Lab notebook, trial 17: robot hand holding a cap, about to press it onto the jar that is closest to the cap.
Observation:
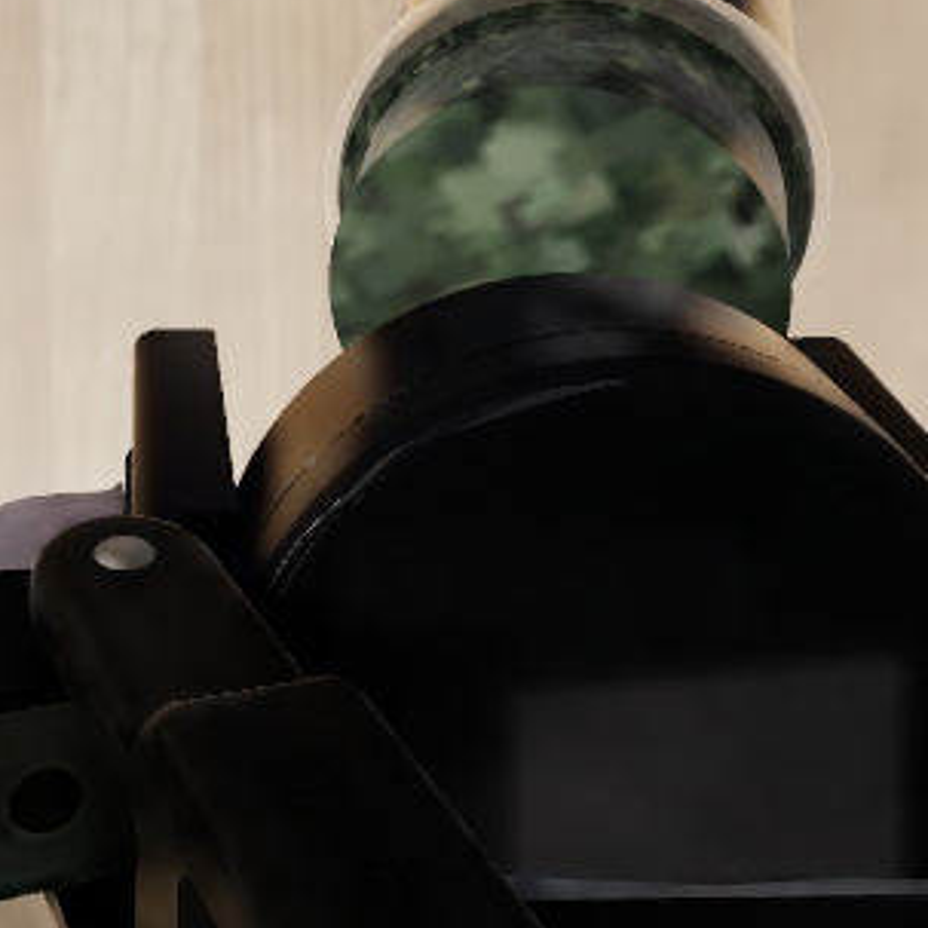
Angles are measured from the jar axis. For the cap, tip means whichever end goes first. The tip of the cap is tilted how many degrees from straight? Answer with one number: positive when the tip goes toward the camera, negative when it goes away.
-13°
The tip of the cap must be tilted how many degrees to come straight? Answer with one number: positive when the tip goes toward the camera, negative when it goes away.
+13°
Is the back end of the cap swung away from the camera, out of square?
No
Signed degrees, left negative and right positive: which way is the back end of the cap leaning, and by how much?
+14°
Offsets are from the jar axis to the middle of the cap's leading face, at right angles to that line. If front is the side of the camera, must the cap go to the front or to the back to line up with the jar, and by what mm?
To the front, 2.9 mm.
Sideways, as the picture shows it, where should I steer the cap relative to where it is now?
Further left
